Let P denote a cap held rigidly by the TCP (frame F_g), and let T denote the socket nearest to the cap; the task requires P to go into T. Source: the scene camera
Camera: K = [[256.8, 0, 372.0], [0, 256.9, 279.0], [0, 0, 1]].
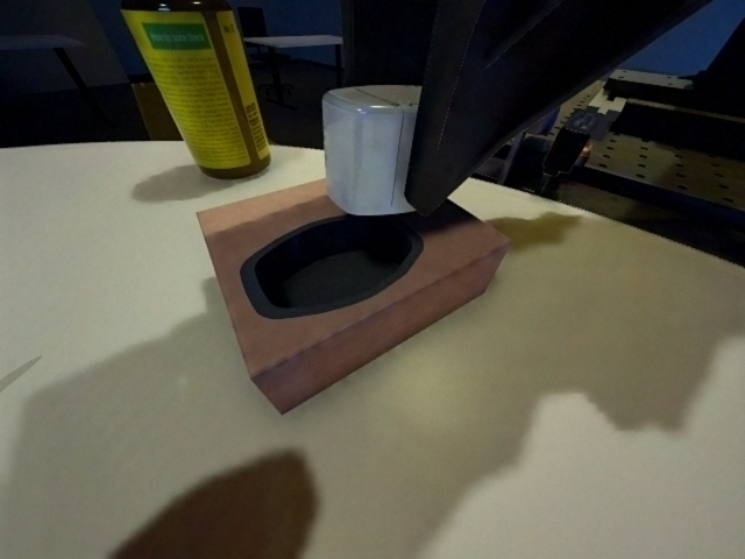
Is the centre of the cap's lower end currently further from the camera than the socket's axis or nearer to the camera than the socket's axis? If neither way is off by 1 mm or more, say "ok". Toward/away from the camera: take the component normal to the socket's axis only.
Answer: Further

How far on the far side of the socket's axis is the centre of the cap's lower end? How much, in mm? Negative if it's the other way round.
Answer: 20.8

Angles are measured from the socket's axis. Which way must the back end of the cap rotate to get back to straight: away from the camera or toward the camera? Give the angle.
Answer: Toward the camera, 3°

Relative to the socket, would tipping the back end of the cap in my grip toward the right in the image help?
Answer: No
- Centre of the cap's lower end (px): [393, 188]
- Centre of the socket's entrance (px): [337, 254]
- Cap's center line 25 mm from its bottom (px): [405, 102]
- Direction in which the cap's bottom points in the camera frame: [-0.08, 0.71, 0.70]
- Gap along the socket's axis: 11.7 mm
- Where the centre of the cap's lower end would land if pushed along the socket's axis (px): [390, 217]
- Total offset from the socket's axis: 27.7 mm
